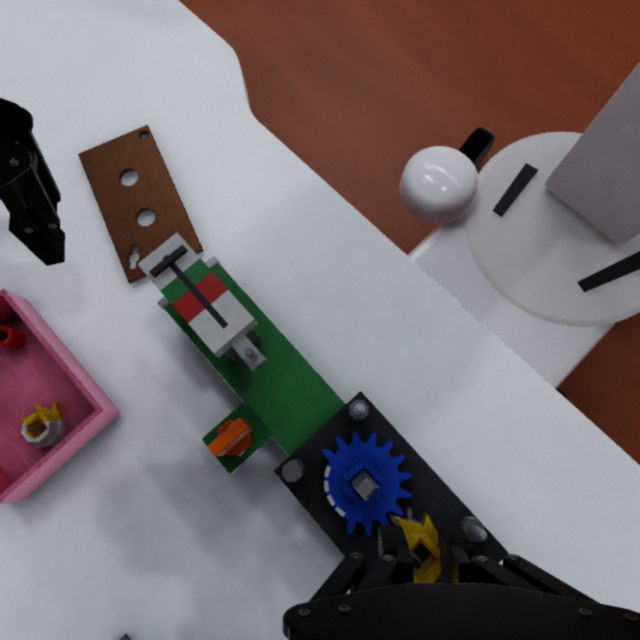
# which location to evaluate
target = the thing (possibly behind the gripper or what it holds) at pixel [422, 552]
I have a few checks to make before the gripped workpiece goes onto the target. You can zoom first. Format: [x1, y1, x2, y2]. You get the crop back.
[360, 490, 490, 620]
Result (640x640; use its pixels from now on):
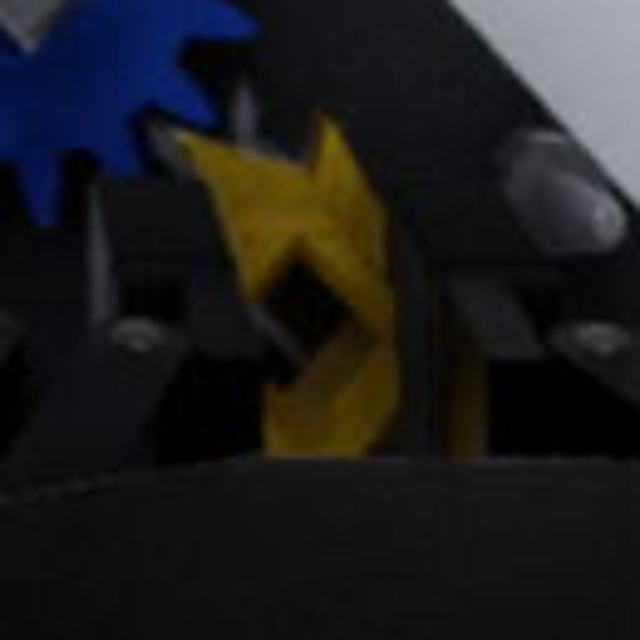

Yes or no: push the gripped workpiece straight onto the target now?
No. Move the gripped workpiece 3.0 mm right. Then slide it straight on.
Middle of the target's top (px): [309, 307]
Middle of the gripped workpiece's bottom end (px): [276, 307]
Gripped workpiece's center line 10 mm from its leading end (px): [296, 334]

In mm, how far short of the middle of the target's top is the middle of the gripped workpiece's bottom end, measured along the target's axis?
Unclear when looking along the axis: roughly 0 to 11 mm. A side view would help.
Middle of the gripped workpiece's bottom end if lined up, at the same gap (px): [314, 313]
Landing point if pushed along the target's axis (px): [272, 301]
